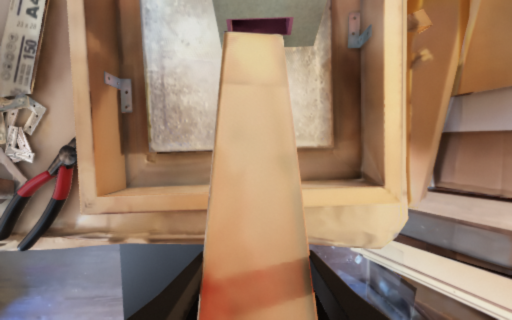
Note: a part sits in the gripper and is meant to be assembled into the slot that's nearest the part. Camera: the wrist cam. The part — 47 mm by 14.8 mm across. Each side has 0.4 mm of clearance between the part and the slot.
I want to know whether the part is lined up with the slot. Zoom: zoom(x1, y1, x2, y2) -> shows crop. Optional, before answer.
zoom(120, 0, 370, 250)
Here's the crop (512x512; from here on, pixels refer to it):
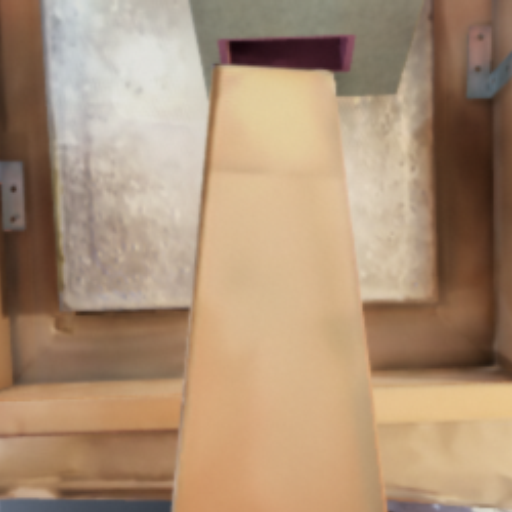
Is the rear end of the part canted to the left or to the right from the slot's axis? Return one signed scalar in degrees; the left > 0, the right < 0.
0
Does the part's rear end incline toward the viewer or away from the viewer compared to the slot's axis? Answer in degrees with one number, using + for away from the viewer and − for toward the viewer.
-15
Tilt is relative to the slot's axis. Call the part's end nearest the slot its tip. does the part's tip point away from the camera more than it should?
yes
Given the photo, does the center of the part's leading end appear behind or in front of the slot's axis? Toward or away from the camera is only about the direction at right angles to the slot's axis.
behind
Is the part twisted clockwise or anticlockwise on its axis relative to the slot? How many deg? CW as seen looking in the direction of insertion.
5° clockwise
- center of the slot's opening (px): (286, 56)
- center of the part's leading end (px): (272, 84)
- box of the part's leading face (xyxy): [212, 61, 333, 104]
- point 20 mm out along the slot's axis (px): (288, 95)
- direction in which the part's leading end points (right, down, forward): [-0.03, -0.84, 0.54]
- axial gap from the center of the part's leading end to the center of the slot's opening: 12 mm
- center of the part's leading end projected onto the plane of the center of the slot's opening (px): (271, 60)
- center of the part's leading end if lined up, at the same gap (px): (287, 80)
